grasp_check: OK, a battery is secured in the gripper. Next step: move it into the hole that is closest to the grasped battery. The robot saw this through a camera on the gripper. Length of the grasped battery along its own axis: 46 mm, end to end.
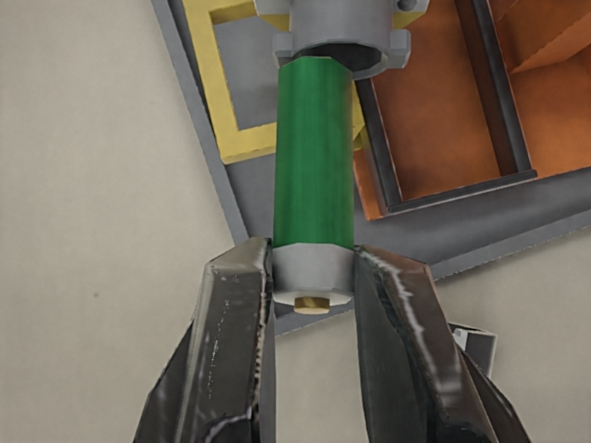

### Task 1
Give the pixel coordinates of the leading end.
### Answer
(314, 74)
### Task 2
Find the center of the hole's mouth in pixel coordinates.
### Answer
(340, 62)
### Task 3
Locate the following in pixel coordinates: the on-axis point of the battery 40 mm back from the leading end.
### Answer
(312, 276)
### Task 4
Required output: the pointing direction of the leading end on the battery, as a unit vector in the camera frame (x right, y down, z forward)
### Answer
[0.02, -0.95, 0.31]
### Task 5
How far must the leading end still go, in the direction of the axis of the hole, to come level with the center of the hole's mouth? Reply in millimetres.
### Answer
2.2 mm
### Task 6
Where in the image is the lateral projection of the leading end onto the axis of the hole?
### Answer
(340, 73)
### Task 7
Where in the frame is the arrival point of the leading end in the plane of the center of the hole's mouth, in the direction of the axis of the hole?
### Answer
(314, 63)
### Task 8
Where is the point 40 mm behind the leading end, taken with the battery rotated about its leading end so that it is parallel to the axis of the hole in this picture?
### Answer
(312, 281)
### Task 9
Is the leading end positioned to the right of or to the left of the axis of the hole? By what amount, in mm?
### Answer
Left, 5.1 mm
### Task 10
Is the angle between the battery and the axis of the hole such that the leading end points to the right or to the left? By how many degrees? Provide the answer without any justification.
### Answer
0 degrees
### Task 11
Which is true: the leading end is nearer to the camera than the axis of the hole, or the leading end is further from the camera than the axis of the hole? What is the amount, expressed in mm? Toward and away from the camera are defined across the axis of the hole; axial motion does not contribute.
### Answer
Further, 0.6 mm
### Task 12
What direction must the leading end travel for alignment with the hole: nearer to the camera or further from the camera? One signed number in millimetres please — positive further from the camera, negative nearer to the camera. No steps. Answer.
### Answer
-0.6
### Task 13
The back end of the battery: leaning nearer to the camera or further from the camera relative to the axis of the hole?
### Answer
Nearer
